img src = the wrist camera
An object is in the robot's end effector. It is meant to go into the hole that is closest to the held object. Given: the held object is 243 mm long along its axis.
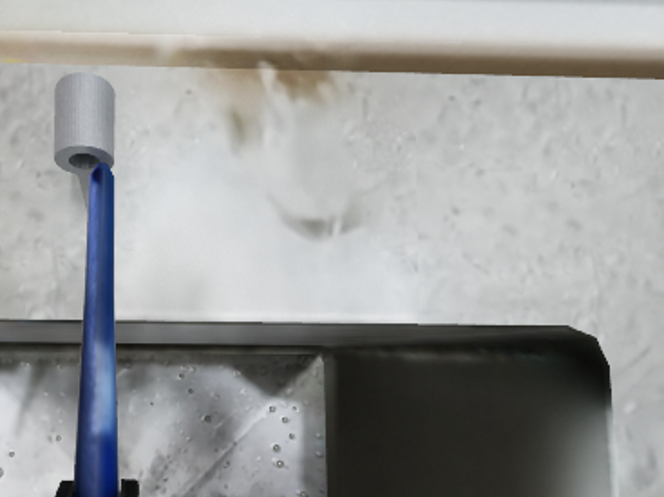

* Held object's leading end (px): [102, 165]
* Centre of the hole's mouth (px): [84, 161]
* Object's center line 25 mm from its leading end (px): [101, 229]
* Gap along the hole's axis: 1.7 mm
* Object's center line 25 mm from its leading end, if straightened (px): [101, 228]
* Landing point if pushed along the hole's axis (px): [102, 161]
